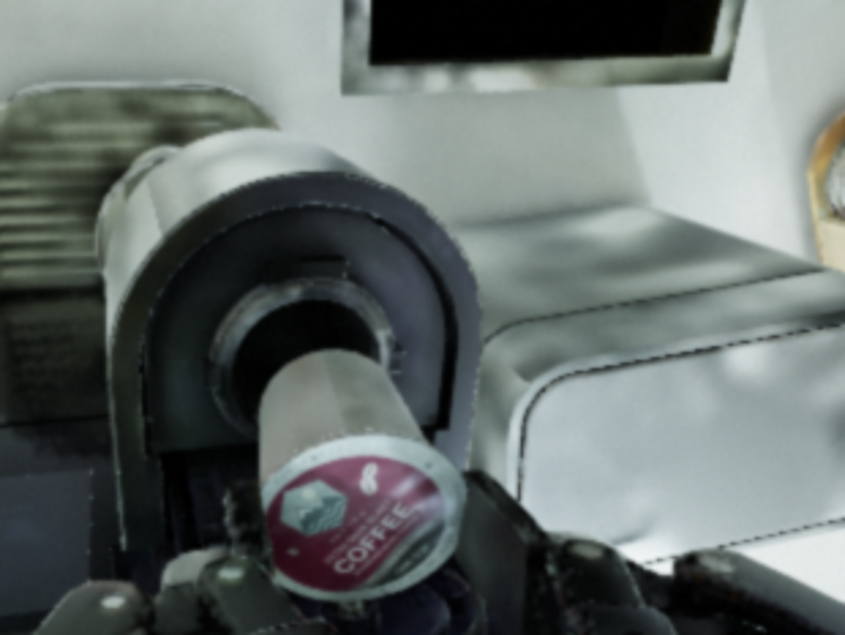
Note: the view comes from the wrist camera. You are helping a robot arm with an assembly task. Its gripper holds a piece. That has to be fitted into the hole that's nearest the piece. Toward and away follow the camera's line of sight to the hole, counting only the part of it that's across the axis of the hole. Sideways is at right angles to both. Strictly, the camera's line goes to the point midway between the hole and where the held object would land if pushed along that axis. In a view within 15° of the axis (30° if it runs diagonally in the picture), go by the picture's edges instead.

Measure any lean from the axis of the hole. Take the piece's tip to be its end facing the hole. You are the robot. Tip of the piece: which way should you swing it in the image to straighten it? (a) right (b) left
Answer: b
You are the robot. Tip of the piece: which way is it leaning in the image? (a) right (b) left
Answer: a
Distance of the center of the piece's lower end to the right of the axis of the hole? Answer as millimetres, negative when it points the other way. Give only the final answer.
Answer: 0
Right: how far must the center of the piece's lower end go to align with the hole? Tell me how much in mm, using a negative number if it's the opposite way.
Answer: 0
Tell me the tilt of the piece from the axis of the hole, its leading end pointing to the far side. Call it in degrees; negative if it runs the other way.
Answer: -3
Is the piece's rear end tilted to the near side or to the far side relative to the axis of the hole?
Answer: Far side
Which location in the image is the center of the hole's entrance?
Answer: (307, 371)
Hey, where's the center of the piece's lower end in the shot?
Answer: (327, 406)
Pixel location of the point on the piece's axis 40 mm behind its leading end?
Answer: (355, 509)
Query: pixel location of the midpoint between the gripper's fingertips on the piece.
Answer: (353, 510)
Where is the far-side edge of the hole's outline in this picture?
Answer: (339, 426)
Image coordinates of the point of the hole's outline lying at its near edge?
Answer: (271, 310)
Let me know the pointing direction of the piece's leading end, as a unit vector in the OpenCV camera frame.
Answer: [-0.08, -0.50, 0.86]
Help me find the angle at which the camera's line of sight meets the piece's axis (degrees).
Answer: 37 deg
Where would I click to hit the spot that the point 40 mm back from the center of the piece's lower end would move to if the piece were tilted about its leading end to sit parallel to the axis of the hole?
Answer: (376, 490)
